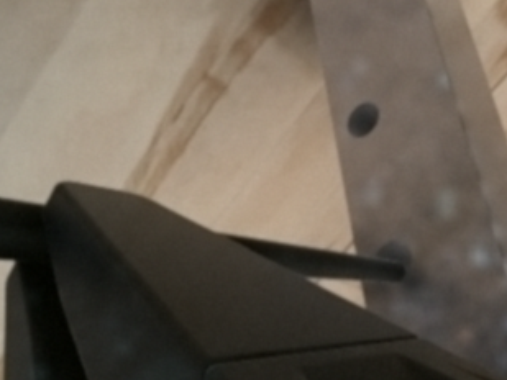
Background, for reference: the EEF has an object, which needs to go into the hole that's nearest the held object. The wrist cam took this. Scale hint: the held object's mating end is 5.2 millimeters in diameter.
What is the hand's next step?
Tilt the object's rear end 8° up in the image and 5° farther from the camera, pivoting on its leading end. Shift the object 3.7 mm farther from the camera. Then push it straight in.
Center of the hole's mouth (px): [392, 261]
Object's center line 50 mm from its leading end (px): [240, 255]
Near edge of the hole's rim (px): [409, 268]
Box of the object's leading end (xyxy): [392, 263, 409, 282]
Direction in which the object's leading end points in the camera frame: [0.56, 0.09, 0.82]
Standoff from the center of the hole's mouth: 0.6 mm
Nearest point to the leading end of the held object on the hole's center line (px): [391, 260]
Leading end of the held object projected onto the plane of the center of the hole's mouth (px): [402, 273]
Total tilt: 10°
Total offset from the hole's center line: 4.0 mm
